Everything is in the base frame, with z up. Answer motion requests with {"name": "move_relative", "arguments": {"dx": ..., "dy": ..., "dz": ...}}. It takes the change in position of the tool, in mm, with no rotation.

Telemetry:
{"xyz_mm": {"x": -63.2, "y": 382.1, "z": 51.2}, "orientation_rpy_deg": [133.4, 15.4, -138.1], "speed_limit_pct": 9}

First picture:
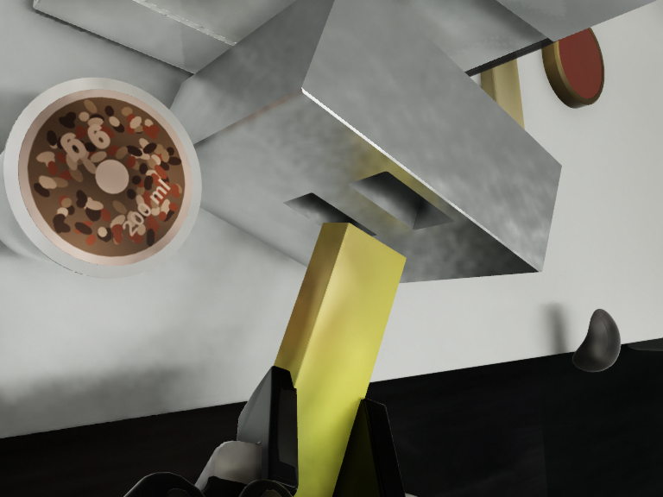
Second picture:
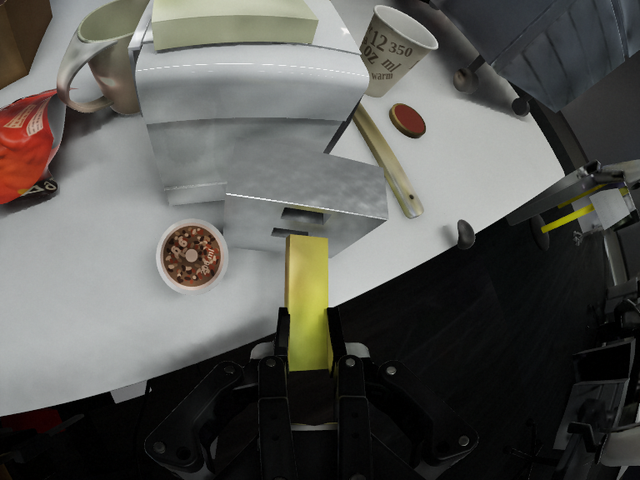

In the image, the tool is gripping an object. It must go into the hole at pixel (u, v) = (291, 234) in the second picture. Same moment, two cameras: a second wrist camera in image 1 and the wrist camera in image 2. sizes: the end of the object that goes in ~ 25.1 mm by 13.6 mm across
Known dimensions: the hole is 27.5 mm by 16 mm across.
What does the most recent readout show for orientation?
[133.4, 15.4, -138.1]
